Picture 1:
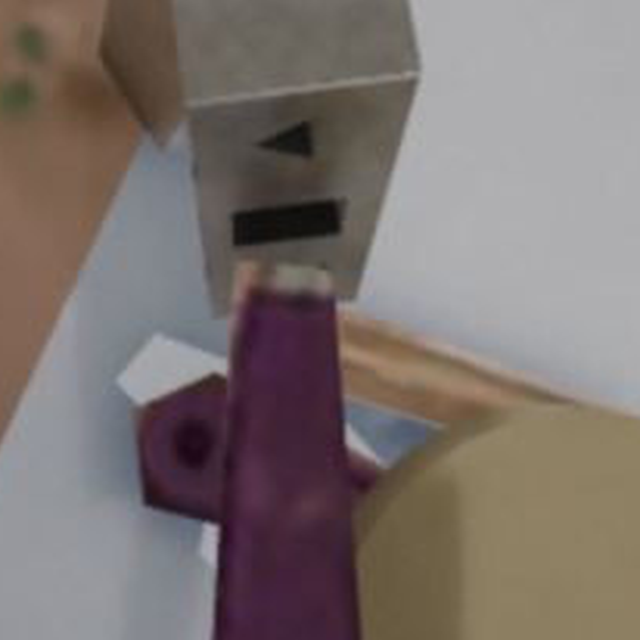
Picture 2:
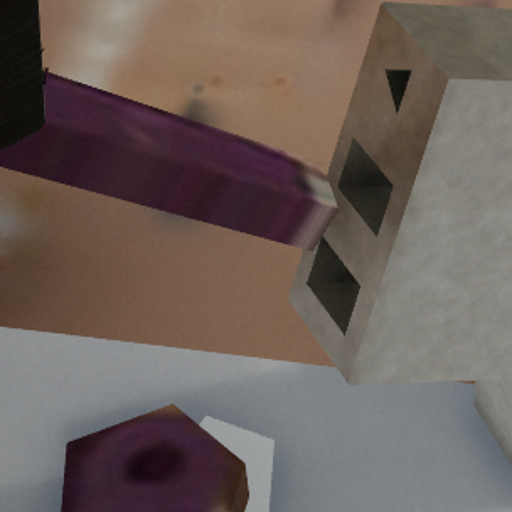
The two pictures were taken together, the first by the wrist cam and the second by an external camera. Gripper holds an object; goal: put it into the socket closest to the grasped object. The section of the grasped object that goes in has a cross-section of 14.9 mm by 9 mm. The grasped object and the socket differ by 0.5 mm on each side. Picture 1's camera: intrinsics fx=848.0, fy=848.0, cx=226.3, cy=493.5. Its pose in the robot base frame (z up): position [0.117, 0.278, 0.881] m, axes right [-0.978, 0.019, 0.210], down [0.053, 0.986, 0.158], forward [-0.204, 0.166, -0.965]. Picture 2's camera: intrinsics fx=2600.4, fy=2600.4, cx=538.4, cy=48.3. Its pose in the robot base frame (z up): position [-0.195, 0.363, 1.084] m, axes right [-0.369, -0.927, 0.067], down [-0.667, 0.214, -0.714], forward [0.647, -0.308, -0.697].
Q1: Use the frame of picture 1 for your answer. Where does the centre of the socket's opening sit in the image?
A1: x=288, y=223

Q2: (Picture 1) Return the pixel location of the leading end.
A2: x=280, y=282

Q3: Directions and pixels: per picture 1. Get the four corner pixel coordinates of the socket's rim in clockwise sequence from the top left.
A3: x=231, y=212, x=348, y=197, x=340, y=233, x=233, y=247

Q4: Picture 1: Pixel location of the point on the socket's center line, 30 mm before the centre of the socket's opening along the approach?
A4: x=318, y=428

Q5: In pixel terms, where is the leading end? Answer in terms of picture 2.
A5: x=319, y=207

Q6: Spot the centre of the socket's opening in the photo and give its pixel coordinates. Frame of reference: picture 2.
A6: x=365, y=186

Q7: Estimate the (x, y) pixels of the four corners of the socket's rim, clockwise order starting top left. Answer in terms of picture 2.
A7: x=353, y=136, x=393, y=186, x=376, y=237, x=337, y=187

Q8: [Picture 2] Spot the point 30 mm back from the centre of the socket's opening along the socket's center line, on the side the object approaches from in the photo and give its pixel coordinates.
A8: x=203, y=184

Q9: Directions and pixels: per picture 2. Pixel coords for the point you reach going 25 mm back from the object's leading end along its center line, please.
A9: x=189, y=167

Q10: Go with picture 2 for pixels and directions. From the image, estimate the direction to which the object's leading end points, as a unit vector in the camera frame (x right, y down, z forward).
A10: [0.80, 0.29, 0.53]

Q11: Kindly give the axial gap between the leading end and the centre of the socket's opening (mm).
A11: 6.3

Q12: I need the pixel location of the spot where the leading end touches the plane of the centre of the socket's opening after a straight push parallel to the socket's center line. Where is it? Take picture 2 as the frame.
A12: x=352, y=207

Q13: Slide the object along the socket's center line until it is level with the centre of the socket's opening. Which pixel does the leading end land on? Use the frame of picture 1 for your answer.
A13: x=274, y=243

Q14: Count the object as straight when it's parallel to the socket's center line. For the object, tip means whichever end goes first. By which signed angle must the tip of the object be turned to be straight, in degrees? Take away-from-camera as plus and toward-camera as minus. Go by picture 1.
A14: -13°

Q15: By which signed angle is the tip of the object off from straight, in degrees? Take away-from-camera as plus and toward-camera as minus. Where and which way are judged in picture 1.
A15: +13°

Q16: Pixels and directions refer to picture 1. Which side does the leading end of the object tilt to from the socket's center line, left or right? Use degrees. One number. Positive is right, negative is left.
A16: 6

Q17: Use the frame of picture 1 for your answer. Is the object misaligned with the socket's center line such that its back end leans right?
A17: No

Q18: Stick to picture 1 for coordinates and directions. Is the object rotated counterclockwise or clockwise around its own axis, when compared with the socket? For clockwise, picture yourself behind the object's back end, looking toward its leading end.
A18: Clockwise

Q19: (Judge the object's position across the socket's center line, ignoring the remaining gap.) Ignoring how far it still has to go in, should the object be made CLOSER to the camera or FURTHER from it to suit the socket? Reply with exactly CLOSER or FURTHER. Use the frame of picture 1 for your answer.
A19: CLOSER

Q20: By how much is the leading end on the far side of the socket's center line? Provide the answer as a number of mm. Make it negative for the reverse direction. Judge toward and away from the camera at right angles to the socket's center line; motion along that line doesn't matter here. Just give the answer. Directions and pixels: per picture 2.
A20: 4.3

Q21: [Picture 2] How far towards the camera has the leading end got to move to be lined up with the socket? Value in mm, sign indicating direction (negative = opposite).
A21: 4.3

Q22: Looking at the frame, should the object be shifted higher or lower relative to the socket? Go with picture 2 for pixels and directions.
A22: Higher
